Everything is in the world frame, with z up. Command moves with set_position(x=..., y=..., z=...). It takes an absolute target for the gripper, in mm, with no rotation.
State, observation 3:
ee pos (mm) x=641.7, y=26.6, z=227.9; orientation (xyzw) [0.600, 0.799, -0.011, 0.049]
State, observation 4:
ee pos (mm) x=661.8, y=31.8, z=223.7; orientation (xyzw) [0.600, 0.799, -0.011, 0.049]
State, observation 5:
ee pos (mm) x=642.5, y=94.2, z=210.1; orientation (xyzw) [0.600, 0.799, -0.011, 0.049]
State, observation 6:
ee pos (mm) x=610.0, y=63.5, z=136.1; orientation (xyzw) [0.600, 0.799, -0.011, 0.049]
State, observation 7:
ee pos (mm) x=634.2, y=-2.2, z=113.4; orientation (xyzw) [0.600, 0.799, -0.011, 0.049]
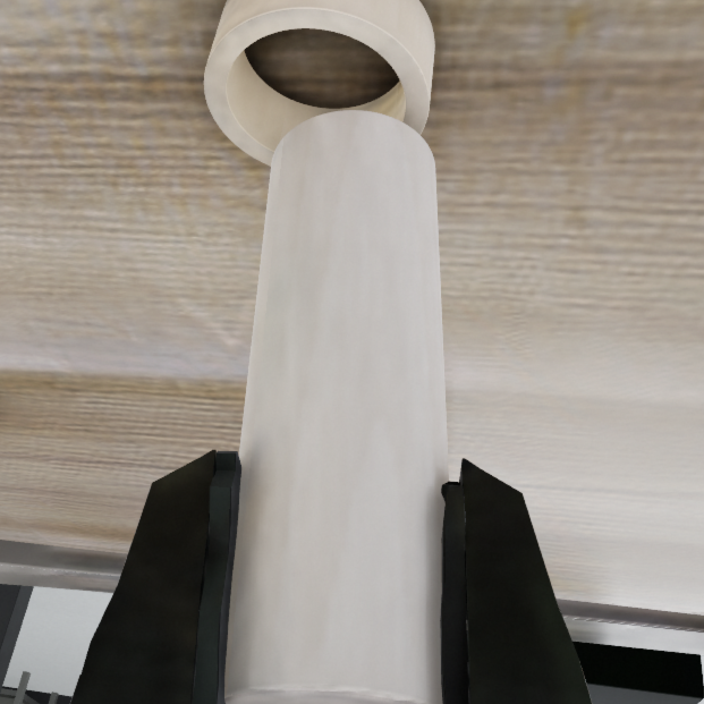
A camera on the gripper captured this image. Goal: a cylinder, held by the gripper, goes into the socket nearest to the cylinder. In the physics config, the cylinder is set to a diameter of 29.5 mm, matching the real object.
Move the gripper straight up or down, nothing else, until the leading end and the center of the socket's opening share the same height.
set_position(x=634.2, y=-2.2, z=105.0)
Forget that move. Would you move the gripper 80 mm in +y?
set_position(x=634.2, y=77.8, z=113.4)
